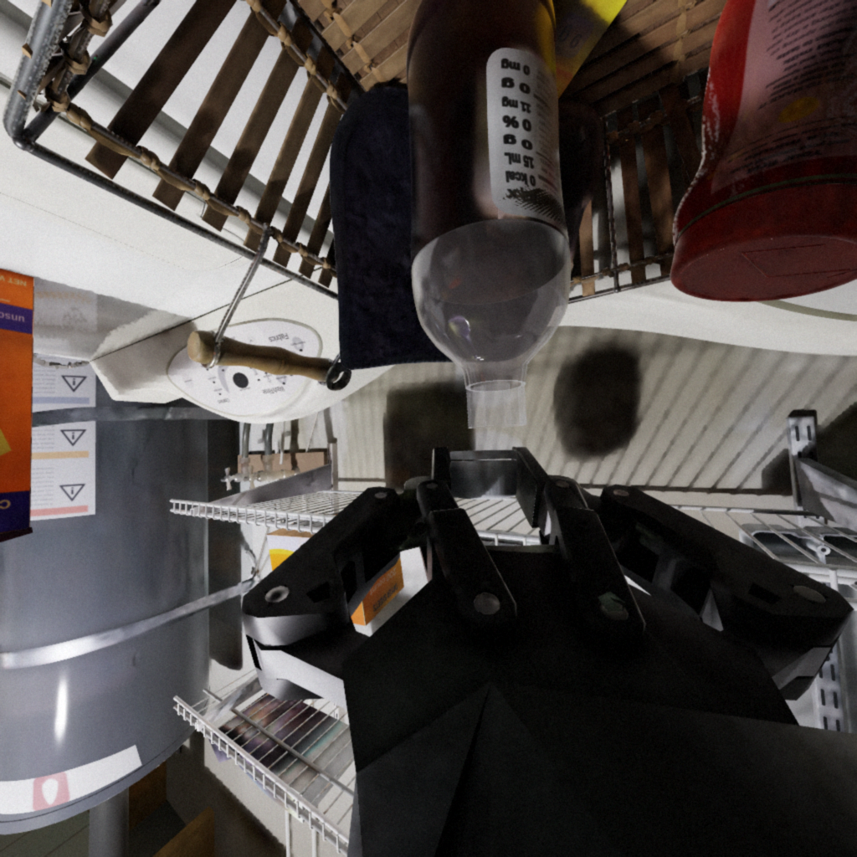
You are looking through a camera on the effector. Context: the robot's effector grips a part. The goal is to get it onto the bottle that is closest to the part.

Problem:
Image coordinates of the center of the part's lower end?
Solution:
[483, 450]
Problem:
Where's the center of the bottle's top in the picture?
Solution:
[496, 426]
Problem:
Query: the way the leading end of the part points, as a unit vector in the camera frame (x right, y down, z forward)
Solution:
[-0.02, -1.00, 0.09]
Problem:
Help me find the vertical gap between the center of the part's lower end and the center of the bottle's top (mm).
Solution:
10.7
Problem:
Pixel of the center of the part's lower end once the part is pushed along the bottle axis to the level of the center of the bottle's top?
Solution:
[481, 428]
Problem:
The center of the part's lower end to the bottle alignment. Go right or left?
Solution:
right
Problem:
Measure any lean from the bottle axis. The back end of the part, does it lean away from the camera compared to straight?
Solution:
No
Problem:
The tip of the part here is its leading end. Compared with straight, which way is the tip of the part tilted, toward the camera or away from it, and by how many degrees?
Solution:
Away from the camera, 2°
